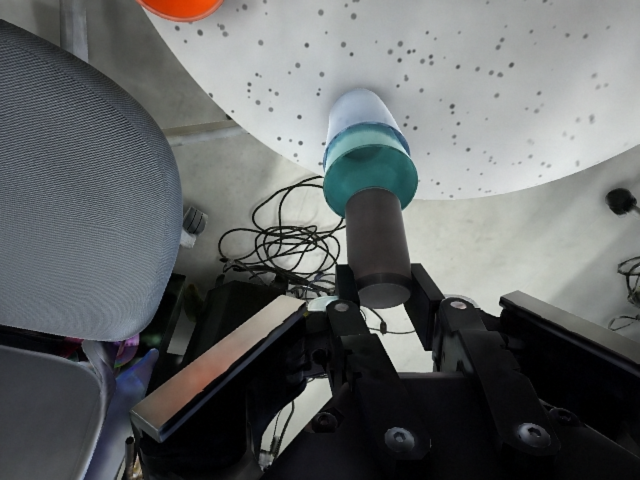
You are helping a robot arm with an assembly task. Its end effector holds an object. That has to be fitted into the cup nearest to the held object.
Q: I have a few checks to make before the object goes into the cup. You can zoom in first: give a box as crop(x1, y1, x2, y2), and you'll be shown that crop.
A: crop(270, 100, 480, 310)
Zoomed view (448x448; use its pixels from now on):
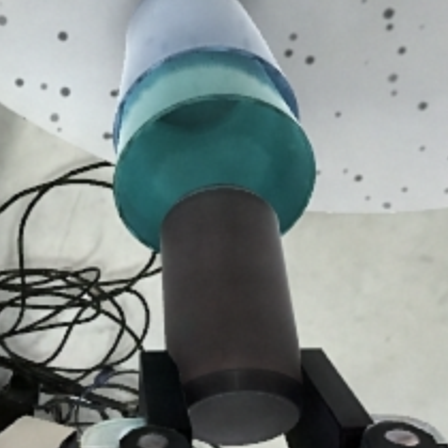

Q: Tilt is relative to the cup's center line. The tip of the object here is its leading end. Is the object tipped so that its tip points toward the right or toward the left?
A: Its tip points toward the right.

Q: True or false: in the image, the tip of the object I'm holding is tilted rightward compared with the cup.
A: True

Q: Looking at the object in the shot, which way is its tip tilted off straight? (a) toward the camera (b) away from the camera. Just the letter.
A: a

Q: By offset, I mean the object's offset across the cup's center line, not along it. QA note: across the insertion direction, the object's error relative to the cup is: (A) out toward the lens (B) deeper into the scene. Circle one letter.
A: B

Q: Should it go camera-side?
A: Yes.
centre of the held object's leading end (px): (217, 218)
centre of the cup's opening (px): (213, 186)
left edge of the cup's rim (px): (120, 205)
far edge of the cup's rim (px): (227, 259)
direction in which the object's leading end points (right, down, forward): [0.00, -0.80, 0.60]
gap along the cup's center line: 4.4 mm
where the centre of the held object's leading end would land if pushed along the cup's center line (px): (215, 208)
